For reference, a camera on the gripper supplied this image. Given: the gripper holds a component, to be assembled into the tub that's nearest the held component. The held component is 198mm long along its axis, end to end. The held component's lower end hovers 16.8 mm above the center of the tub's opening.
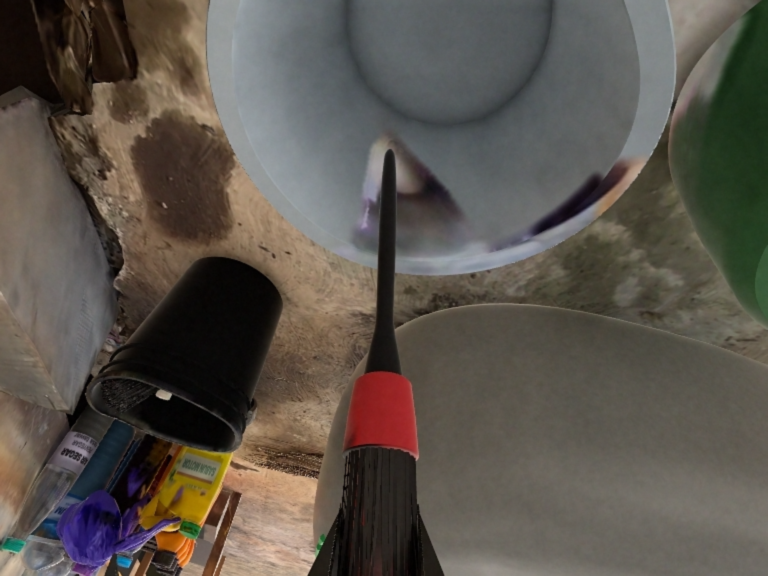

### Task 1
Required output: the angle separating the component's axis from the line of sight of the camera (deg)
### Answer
37°

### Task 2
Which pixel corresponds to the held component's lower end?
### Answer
[389, 151]

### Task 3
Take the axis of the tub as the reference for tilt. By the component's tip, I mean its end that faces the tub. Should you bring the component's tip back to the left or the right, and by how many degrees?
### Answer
The right, 11°

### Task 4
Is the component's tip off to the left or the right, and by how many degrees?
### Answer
The left, 11°

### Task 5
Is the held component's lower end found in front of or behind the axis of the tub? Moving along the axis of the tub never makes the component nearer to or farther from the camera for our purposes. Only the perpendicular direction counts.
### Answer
Behind

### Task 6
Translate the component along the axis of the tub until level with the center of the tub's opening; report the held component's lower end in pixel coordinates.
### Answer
[395, 135]

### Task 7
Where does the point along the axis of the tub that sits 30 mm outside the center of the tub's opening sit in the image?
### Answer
[410, 151]

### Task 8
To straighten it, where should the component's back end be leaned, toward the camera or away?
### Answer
It should be leaned toward the camera.

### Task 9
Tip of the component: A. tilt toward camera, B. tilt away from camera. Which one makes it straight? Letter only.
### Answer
B

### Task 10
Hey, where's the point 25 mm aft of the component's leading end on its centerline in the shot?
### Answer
[388, 184]

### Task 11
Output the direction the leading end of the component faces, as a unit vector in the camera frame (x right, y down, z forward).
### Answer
[0.03, -0.81, 0.59]

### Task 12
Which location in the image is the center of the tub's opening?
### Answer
[419, 122]

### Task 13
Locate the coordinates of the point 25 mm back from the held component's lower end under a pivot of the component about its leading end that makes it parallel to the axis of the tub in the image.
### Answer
[380, 178]
